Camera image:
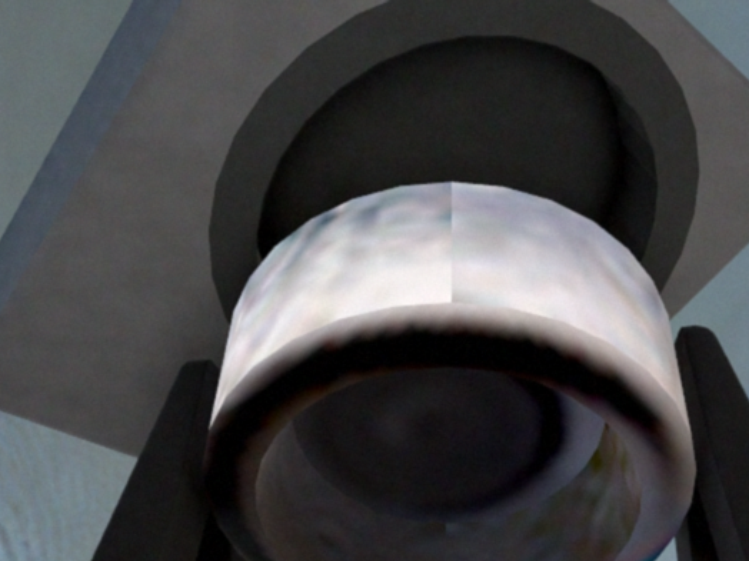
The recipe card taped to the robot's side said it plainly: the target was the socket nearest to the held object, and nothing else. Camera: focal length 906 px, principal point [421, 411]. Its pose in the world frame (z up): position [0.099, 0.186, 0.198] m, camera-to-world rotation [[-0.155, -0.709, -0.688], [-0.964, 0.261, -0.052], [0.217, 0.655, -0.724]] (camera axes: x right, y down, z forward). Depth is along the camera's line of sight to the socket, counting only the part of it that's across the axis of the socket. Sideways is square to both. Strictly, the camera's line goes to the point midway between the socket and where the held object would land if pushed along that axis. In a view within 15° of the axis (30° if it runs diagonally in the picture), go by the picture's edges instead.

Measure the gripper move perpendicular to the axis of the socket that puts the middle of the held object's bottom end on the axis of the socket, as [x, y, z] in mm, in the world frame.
[6.0, -7.9, 0.0]
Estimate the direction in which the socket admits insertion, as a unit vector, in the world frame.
[0.00, 0.00, -1.00]
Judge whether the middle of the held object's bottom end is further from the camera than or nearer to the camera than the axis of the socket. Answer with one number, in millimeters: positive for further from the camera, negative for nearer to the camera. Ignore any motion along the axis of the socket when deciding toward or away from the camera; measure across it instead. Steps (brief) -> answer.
Leading end at [448, 380], socket at [463, 244]
Gap along the axis ≈ 19.7 mm
Pushed straight in, it lands at [415, 293]
Its miss has a component of 25.5 px further from the camera
Scale that way ≈ 5.85 px/mm
Offset = 25.5 / 5.85 = 4.4 mm
Final answer: 4.4
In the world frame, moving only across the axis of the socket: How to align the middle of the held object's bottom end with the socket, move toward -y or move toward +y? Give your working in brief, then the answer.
Move to the right ≈ 8.9 mm, along [0.19, -0.98, 0.00]
Move further from the camera ≈ -4.4 mm, along [-0.98, -0.19, 0.00]
y: 8.9 × -0.98 + -4.4 × -0.19 = -7.9 mm
Final answer: -y
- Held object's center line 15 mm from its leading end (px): [447, 466]
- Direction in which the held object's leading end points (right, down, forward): [0.03, -0.69, 0.73]
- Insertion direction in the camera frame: [-0.22, -0.65, 0.72]
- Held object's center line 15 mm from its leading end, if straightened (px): [479, 462]
